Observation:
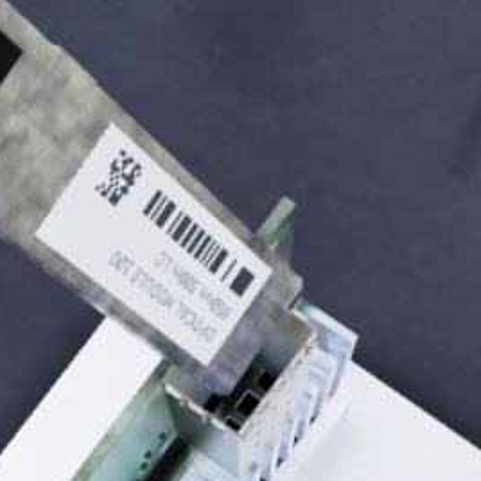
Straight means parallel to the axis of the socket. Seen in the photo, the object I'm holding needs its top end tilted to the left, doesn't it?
No

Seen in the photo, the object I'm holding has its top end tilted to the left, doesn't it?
Yes

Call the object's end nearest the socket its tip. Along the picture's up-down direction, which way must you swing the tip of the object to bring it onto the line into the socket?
Upward
